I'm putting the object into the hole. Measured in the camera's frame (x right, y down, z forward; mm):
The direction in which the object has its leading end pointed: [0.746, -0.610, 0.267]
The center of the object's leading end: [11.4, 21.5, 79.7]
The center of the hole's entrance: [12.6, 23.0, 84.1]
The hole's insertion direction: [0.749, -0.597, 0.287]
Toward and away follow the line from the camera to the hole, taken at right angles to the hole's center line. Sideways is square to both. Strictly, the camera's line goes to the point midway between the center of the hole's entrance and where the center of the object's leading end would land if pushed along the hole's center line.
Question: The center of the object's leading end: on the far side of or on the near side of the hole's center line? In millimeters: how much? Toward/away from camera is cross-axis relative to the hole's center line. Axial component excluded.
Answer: 4.6 mm to the near side
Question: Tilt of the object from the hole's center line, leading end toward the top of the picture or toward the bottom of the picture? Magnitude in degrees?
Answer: 0°
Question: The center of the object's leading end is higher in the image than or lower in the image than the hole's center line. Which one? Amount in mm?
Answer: 0.6 mm higher
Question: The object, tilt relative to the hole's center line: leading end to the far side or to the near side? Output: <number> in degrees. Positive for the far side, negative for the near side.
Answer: -1
